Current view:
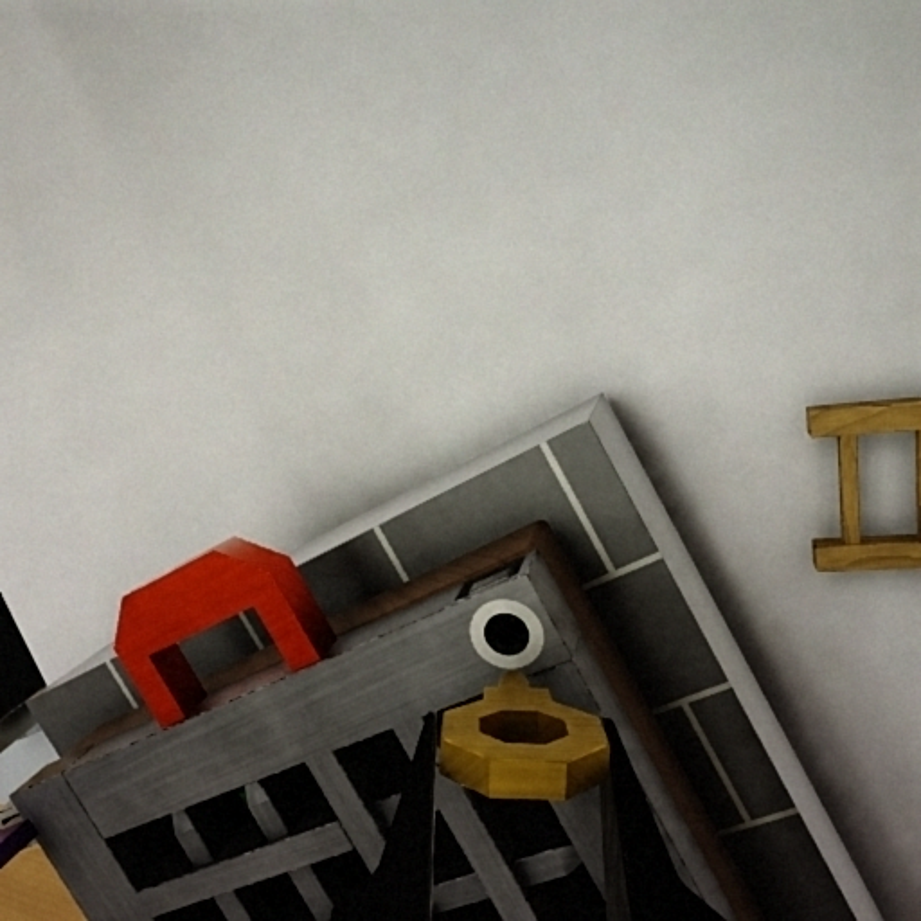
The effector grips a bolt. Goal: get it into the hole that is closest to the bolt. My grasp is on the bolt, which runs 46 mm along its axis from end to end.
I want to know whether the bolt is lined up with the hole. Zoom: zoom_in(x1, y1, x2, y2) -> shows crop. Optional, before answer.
zoom_in(350, 560, 610, 820)
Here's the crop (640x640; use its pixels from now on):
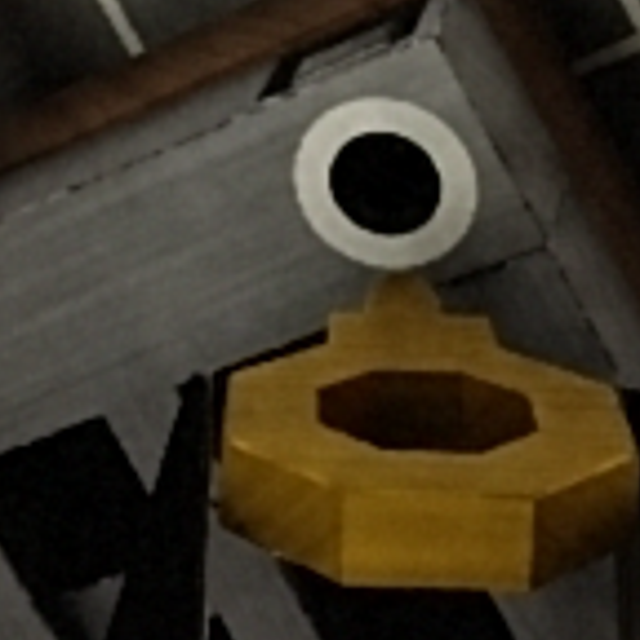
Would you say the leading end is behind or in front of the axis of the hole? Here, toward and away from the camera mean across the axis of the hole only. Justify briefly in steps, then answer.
Leading end at [399, 294], hole at [384, 184]
Gap along the axis ≈ 3.4 mm
Pushed straight in, it lands at [407, 274]
Its miss has a component of 74.3 px away from the viewer
Scale that way ≈ 10.83 px/mm
Offset = 74.3 / 10.83 = 6.9 mm
Final answer: Behind
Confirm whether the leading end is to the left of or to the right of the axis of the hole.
Right
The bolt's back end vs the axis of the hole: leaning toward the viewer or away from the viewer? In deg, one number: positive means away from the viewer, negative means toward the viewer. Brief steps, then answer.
Leading end at [399, 294]
30 mm back along its center line: [421, 439]
If it were straight, that would be at [317, 512]
The difference has a component of 97.9 px toward the viewer
At about 12.79 px/mm, that's 97.9 / 12.79 = 7.7 mm
Its back end leans asin(7.7 / 30) = 15° that way, so its leading end points away from the viewer
Final answer: -15
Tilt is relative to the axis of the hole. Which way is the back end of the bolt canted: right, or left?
It's canted right.
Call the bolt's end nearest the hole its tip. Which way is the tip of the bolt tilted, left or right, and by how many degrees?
Left, 9 degrees
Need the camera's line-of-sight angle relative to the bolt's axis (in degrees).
18°
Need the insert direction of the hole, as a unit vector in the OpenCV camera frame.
[0.24, -0.24, 0.94]
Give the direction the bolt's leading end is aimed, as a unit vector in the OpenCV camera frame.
[0.01, -0.06, 1.00]
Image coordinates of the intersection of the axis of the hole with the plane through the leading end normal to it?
[376, 202]
